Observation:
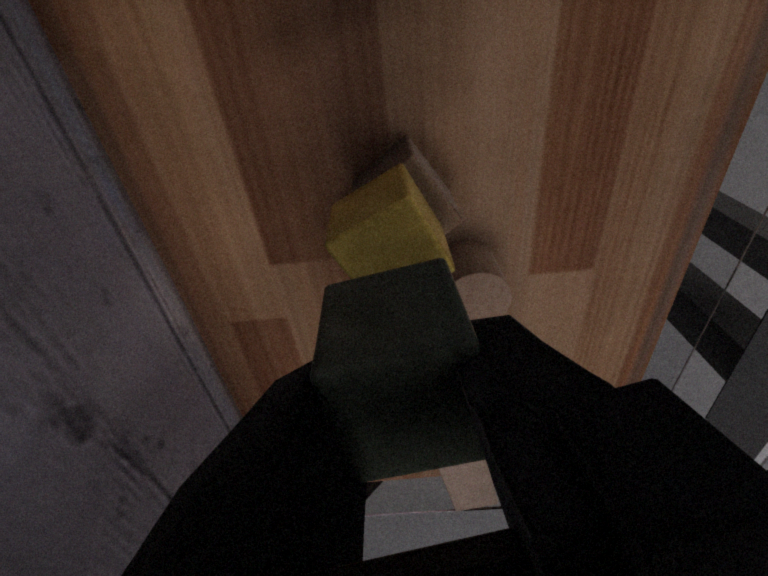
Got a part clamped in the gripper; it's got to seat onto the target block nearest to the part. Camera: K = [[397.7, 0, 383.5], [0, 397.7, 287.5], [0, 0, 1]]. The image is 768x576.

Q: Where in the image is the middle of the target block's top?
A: (391, 259)
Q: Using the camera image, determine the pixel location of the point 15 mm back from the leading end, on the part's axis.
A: (402, 368)
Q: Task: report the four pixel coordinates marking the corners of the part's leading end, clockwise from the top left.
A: (321, 283), (446, 255), (464, 358), (357, 380)
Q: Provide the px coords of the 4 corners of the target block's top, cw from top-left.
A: (321, 246), (409, 194), (457, 271), (377, 313)
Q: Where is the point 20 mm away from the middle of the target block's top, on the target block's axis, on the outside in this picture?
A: (395, 302)
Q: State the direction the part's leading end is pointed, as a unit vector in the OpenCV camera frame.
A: [-0.04, -0.50, 0.86]
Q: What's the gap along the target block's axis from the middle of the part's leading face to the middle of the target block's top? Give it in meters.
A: 0.0280 m
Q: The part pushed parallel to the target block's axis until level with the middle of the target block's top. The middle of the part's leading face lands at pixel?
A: (391, 259)
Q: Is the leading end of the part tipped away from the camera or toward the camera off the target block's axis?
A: Away
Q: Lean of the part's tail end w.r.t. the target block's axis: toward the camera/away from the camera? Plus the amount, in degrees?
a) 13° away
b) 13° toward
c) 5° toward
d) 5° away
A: c
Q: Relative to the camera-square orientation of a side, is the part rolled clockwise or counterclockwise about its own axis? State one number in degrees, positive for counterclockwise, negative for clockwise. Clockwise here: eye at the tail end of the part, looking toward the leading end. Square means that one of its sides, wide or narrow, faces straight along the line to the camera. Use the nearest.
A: 7
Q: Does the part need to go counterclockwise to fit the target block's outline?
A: Yes
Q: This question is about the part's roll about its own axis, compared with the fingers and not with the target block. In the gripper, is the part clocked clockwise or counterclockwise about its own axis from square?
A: Clockwise
